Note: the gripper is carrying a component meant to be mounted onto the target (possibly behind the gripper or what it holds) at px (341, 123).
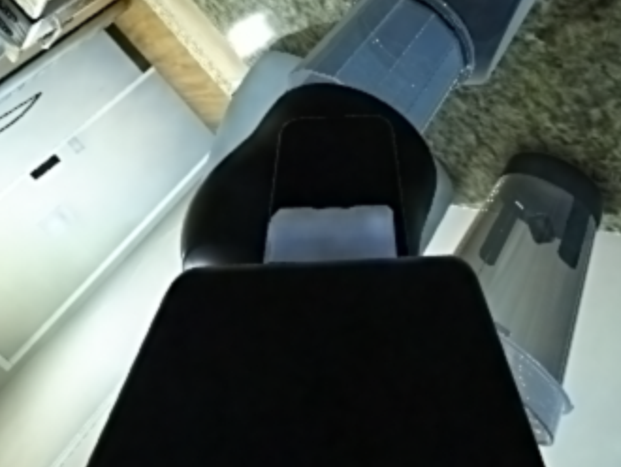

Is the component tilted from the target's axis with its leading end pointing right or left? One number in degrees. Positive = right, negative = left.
-6
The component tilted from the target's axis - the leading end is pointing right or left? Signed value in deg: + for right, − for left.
-6
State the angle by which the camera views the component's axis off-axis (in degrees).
50°
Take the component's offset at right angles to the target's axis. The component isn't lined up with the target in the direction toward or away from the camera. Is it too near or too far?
Too near
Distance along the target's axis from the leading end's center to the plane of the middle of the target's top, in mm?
11 mm
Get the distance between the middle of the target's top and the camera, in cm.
14.1 cm
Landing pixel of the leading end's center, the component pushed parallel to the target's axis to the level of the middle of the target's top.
(369, 128)
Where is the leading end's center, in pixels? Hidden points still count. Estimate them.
(346, 158)
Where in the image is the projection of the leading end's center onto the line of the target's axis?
(319, 151)
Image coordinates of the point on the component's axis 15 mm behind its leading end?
(322, 204)
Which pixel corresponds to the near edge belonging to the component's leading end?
(386, 103)
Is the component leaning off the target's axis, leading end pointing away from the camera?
yes
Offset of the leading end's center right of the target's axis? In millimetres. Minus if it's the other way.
7
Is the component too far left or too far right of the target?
right
